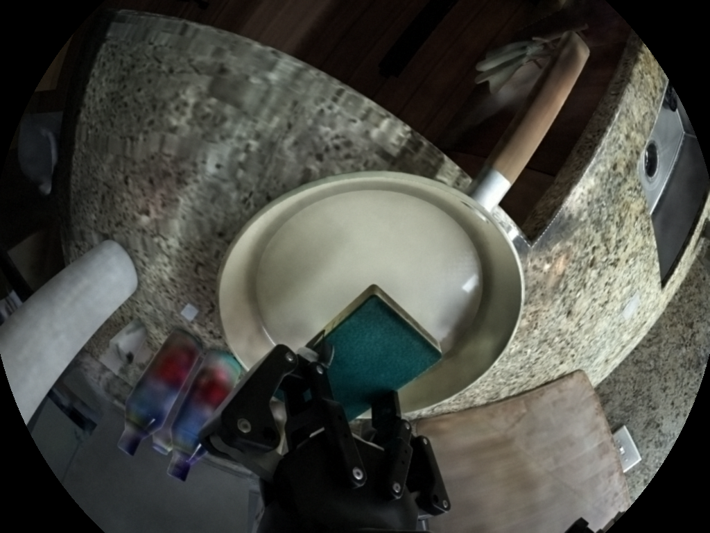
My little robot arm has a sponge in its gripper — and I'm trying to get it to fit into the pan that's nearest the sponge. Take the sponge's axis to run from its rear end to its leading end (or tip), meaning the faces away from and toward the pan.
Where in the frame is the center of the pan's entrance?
(372, 345)

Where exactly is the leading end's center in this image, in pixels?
(354, 361)

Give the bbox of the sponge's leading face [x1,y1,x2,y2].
[274, 279, 442, 414]

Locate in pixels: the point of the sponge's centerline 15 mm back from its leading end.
(353, 375)

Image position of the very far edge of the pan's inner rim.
(369, 417)

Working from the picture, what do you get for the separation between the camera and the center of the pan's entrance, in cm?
22.4 cm

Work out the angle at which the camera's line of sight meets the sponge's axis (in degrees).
41°

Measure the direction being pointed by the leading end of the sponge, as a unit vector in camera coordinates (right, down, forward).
[0.01, -0.33, 0.95]

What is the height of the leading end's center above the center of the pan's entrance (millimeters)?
31 mm

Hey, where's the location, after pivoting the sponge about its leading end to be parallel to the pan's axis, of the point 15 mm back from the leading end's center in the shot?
(353, 377)

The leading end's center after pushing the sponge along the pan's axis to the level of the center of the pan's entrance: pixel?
(354, 333)

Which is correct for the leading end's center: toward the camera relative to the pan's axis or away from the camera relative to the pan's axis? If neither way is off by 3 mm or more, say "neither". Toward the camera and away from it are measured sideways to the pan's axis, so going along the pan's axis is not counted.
Toward

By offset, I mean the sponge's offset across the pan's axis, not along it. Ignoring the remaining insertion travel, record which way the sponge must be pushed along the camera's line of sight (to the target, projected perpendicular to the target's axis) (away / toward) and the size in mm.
Away, 14 mm

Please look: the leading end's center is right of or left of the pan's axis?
Left

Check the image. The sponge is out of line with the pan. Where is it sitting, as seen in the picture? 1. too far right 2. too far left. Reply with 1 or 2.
2

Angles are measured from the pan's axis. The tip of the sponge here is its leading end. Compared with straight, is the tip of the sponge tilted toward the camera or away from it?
The tip is tilted 10° away from the camera.
